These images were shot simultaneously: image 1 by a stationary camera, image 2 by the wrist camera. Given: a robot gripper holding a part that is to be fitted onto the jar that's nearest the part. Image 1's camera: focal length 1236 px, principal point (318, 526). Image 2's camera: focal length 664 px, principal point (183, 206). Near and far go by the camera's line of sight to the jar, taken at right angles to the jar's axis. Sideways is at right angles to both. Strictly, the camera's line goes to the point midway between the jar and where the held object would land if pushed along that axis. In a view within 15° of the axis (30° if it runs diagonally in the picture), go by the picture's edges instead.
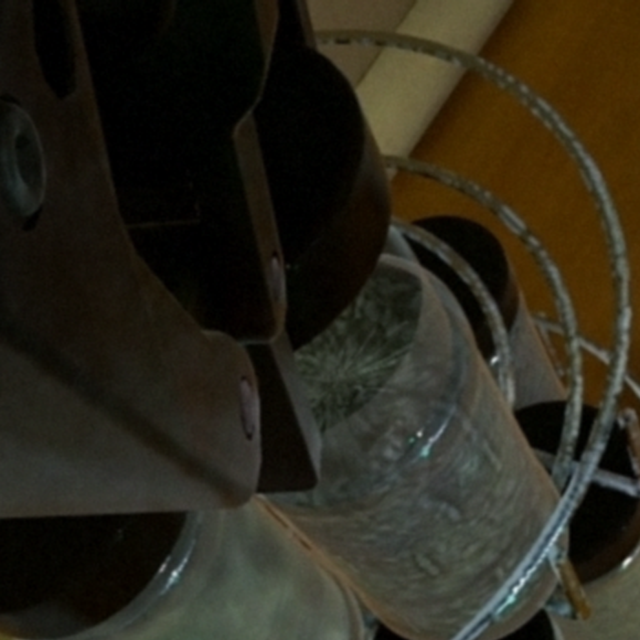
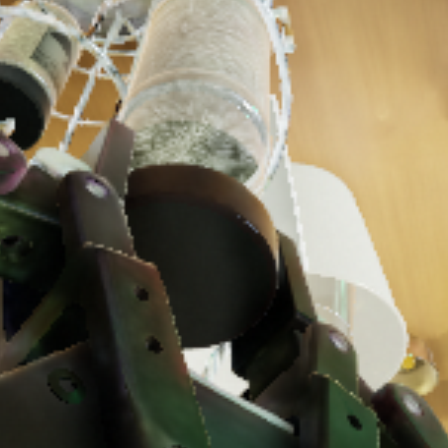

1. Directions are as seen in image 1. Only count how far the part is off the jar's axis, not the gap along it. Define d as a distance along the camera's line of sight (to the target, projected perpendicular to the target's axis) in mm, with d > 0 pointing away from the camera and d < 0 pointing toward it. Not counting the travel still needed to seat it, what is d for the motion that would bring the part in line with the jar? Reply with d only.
1

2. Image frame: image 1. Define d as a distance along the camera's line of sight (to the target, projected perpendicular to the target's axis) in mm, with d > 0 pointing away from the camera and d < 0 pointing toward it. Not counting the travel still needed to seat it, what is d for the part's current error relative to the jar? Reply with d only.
-1

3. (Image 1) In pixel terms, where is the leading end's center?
(223, 237)

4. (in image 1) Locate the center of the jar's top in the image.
(327, 370)

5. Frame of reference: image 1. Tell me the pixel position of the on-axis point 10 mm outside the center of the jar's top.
(302, 336)

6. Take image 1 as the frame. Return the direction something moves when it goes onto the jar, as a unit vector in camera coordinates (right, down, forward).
[0.38, 0.38, 0.84]

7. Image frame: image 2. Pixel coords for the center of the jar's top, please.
(190, 154)

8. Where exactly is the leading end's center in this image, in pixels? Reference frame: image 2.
(180, 244)

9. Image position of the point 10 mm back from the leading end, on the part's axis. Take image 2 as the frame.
(175, 272)

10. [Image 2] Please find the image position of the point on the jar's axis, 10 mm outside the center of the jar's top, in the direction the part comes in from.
(186, 175)

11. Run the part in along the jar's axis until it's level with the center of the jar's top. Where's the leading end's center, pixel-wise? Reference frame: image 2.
(193, 155)

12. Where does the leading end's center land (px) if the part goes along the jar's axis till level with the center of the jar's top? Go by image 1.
(329, 375)
